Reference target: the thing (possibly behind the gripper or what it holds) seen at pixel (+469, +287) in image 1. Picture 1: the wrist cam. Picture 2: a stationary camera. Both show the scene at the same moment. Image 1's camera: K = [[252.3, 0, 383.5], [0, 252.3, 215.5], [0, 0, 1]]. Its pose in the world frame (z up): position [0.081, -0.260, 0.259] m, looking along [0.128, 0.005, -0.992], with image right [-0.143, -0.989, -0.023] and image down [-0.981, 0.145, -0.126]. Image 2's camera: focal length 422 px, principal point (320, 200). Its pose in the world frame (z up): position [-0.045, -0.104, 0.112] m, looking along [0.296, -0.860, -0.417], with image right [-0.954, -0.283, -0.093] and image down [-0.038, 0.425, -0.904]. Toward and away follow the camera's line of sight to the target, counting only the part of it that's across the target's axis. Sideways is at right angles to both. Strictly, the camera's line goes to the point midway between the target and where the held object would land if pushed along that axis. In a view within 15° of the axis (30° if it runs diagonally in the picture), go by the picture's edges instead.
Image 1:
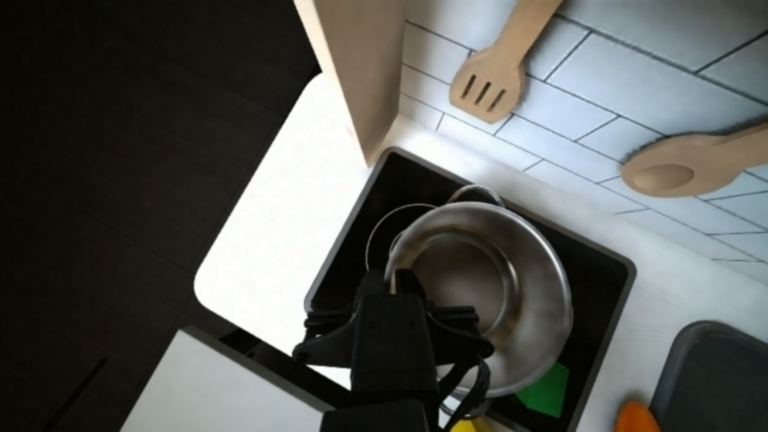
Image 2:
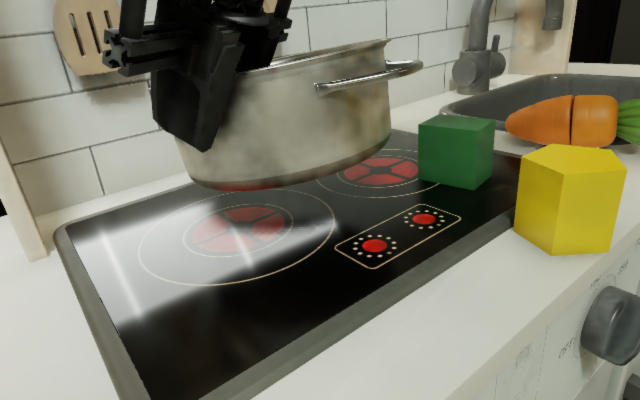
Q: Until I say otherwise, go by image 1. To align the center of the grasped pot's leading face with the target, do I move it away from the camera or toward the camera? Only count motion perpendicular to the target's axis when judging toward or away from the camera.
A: Away

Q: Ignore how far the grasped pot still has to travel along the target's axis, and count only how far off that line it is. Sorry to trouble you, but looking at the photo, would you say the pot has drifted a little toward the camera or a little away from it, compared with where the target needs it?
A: toward

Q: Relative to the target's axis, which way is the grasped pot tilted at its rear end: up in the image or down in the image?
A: Up
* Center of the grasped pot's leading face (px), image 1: (455, 288)
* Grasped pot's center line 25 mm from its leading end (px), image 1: (464, 289)
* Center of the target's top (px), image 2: (320, 197)
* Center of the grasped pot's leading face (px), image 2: (292, 159)
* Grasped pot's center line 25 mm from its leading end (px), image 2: (282, 115)
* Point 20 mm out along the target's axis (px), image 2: (317, 167)
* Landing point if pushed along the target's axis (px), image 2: (299, 212)
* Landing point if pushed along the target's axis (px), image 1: (446, 282)

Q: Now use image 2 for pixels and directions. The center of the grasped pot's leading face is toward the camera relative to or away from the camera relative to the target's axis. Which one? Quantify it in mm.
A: Toward, 17.1 mm

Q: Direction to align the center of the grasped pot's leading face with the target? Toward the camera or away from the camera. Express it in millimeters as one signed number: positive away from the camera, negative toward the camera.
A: +17.1
